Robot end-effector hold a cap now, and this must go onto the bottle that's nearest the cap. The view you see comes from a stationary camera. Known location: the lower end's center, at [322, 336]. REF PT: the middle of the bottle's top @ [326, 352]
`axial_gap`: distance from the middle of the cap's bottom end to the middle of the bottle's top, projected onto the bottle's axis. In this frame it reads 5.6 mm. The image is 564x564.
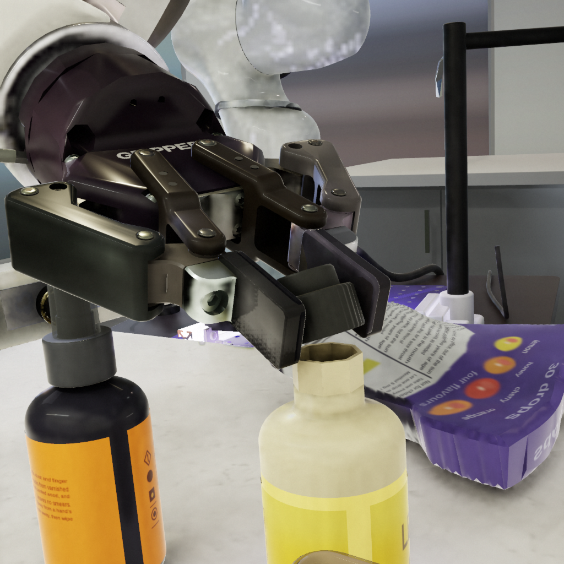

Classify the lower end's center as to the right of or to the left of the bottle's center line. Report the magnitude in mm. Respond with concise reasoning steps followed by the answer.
Lower end at [322, 336], bottle at [326, 352]
Gap along the axis ≈ 5.6 mm
Pushed straight on, it lands at [323, 353]
Its miss has a component of 3.1 px to the left
Scale that way ≈ 3.24 px/mm
Offset = 3.1 / 3.24 = 1.0 mm
=> left, 1.0 mm
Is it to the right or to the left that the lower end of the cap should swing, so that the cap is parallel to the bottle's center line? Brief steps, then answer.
Lower end at [322, 336]
20 mm back along its center line: [303, 273]
If it were straight, that would be at [319, 272]
The difference has a component of 15.6 px to the left
At about 3.29 px/mm, that's 15.6 / 3.29 = 4.7 mm
Its top leans asin(4.7 / 20) = 14° that way, so its lower end points to the right
=> left
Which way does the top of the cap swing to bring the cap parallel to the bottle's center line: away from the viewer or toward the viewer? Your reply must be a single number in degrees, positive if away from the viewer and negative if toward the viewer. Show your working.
If it were straight, the cap would be seen about 74° from end-on
It's seen about 87° from end-on
Its top leans 87 - 74 = 13° away from the viewer, so its lower end points toward the viewer
=> -13
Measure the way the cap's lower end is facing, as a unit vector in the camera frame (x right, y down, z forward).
[0.29, 0.96, -0.04]
